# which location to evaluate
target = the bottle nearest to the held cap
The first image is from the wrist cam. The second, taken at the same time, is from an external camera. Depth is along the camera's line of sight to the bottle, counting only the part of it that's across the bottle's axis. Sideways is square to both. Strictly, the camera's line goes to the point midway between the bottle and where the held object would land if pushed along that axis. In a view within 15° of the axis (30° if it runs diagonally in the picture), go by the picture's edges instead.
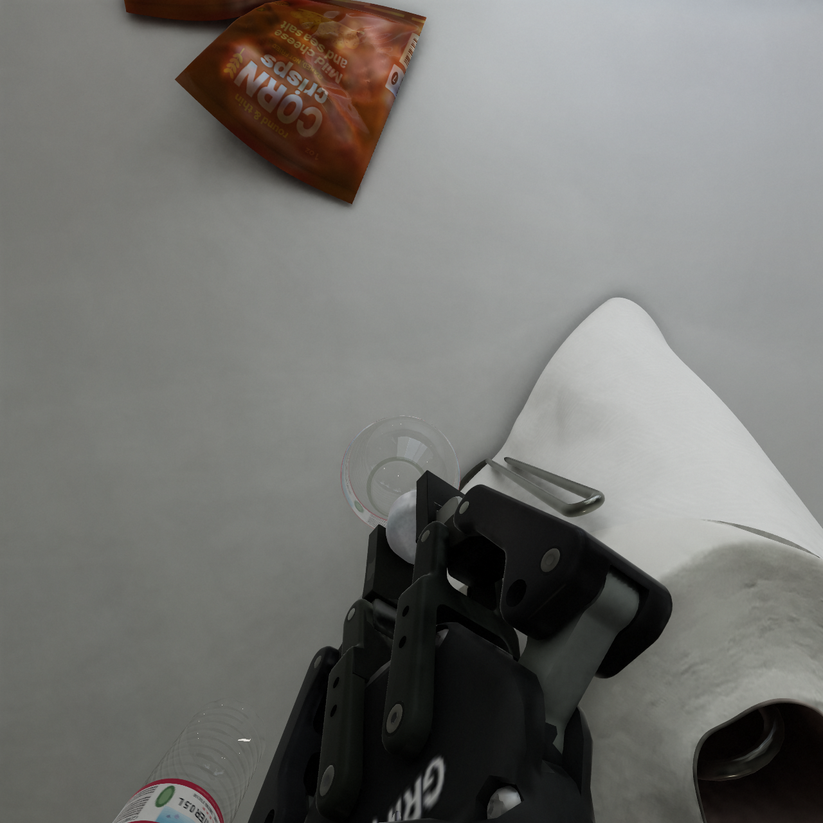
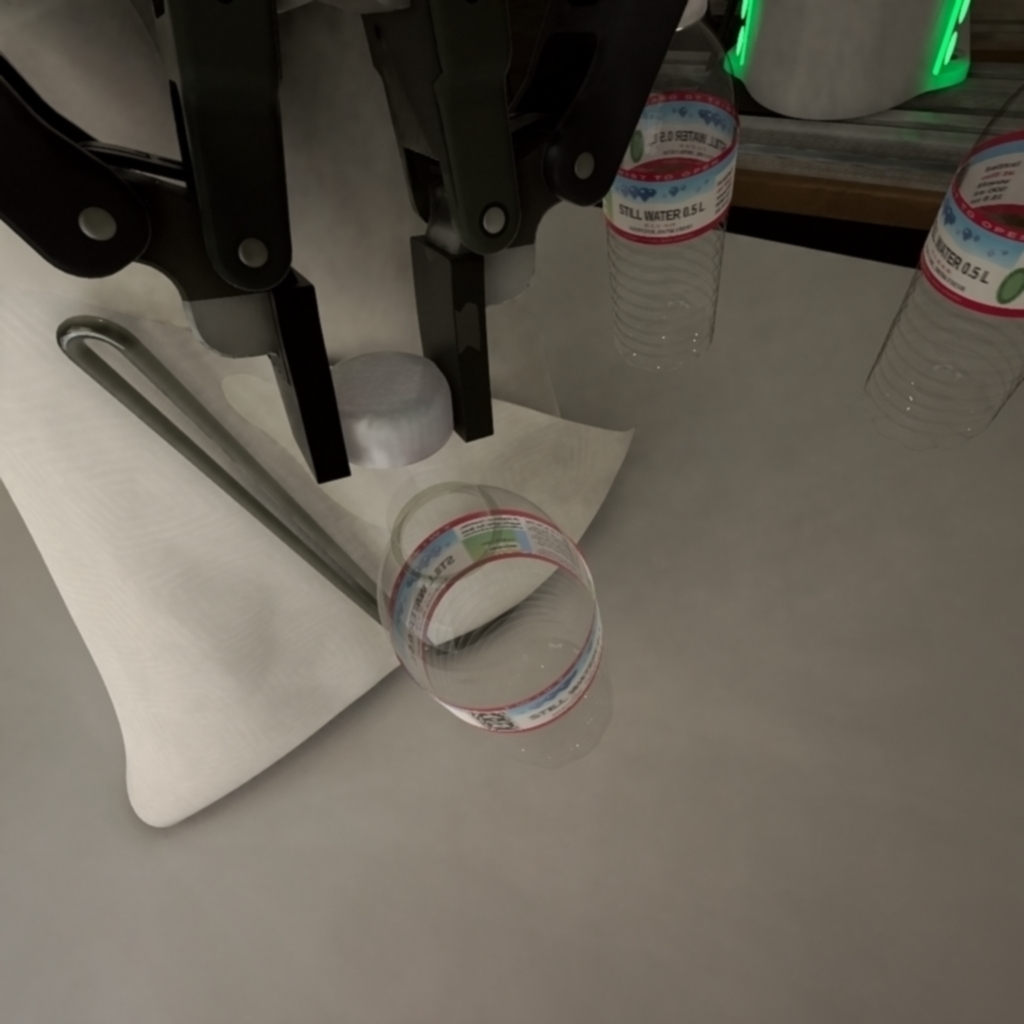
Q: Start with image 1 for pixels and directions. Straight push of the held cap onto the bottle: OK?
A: Not yet. Tilt the held cap's rear end 5.6 deg right and 18.8 deg up in the image, pivoting on its leading end. Shift the held cap 11.2 mm left and 9.8 mm up in the image. Then slide it straight on.
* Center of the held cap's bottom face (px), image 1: (423,520)
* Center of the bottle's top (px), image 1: (396,491)
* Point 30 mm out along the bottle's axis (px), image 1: (394,503)
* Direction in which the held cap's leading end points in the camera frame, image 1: [0.10, -0.32, 0.94]
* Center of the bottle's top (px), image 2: (433,508)
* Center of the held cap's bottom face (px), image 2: (389,428)
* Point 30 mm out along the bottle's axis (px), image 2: (384,428)
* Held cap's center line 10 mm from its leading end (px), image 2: (383,389)
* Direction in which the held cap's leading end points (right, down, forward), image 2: [-0.03, 0.71, 0.70]
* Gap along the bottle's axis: 13.8 mm
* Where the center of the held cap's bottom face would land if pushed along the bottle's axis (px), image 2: (409,463)
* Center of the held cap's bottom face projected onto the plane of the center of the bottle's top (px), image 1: (423,514)
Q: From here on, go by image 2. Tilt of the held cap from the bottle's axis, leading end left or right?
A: Left
